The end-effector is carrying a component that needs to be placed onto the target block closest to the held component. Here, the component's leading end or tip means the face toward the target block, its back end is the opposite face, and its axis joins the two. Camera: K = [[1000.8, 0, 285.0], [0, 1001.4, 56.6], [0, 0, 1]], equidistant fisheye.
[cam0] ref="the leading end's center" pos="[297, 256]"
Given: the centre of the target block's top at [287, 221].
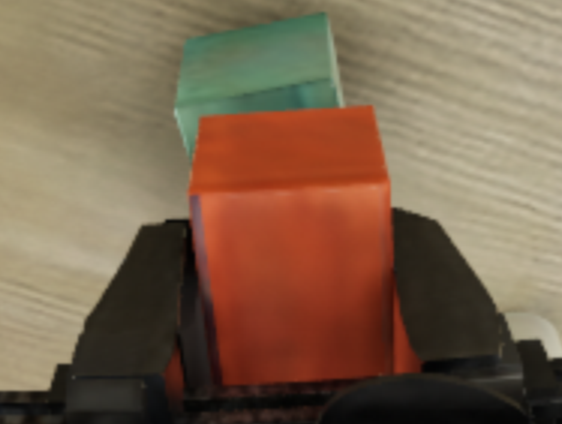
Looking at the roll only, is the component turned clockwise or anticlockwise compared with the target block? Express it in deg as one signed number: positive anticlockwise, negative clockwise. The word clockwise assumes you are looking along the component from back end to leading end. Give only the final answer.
-9
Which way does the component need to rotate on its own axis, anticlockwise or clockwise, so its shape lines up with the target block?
Anticlockwise
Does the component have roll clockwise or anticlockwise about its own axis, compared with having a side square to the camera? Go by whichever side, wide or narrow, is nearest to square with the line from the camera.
Anticlockwise
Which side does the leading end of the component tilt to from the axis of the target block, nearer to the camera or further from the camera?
Further
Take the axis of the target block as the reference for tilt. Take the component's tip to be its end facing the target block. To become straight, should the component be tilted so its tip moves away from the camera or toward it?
It should be tilted so its tip moves toward the camera.
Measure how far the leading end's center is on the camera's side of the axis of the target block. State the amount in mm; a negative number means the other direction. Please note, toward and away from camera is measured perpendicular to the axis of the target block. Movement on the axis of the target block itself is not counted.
0
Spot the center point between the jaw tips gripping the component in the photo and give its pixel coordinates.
[297, 272]
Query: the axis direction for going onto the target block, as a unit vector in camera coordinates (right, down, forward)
[-0.01, -0.46, 0.89]
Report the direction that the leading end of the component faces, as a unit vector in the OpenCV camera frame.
[-0.01, -0.32, 0.95]
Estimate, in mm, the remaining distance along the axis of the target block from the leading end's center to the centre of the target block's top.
12 mm
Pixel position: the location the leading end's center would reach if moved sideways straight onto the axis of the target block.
[288, 258]
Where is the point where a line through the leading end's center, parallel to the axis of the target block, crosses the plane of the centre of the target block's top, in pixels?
[296, 219]
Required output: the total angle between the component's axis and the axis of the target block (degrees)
9°
